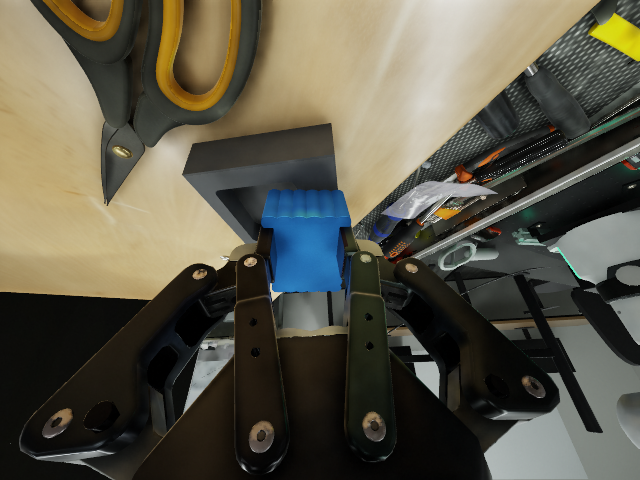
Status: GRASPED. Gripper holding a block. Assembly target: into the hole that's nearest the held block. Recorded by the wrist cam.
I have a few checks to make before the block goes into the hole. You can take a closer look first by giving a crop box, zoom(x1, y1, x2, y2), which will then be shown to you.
zoom(100, 10, 420, 330)
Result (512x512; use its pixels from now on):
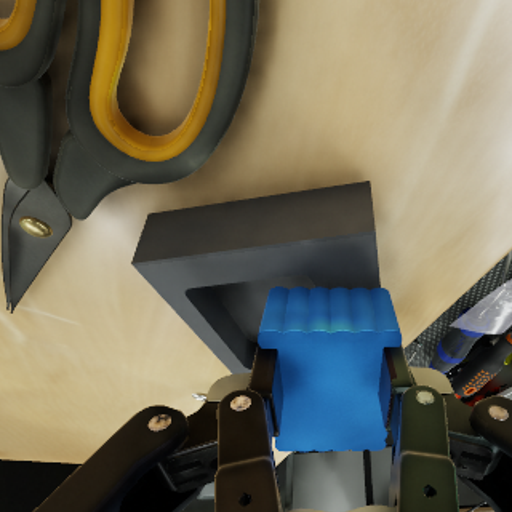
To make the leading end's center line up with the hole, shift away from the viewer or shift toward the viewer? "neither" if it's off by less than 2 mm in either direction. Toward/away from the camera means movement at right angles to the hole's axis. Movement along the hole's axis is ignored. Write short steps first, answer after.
Leading end at [330, 352], hole at [273, 332]
Gap along the axis ≈ 13.4 mm
Pushed straight in, it lands at [330, 326]
Its miss has a component of 7.8 px toward the viewer
Scale that way ≈ 1.28 px/mm
Offset = 7.8 / 1.28 = 6.1 mm
=> away
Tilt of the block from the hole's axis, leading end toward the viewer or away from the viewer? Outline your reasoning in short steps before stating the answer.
If it were straight, the block would be seen about 59° from end-on
It's seen about 39° from end-on
Its tail end leans 59 - 39 = 20° toward the viewer, so its leading end points away from the viewer
=> away
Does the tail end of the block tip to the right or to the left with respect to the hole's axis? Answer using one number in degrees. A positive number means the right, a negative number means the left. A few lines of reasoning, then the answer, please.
Leading end at [330, 352]
20 mm back along its center line: [332, 385]
If it were straight, that would be at [331, 395]
The difference has a component of 0.8 px to the left
At about 2.54 px/mm, that's 0.8 / 2.54 = 0.3 mm
Its tail end leans asin(0.3 / 20) = 1° that way, so its leading end points to the right
=> -1
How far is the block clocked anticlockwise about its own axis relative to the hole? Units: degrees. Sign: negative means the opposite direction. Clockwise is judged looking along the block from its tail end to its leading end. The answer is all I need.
-11
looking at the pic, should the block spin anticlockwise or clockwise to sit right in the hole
anticlockwise
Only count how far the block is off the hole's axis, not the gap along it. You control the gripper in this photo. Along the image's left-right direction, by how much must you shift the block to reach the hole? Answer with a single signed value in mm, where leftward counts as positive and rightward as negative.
+24.9 mm
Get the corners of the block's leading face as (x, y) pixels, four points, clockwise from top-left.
[267, 285], [392, 286], [377, 402], [282, 404]
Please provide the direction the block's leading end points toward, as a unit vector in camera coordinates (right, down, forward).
[-0.07, -0.66, 0.75]
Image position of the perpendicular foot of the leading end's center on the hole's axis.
[271, 357]
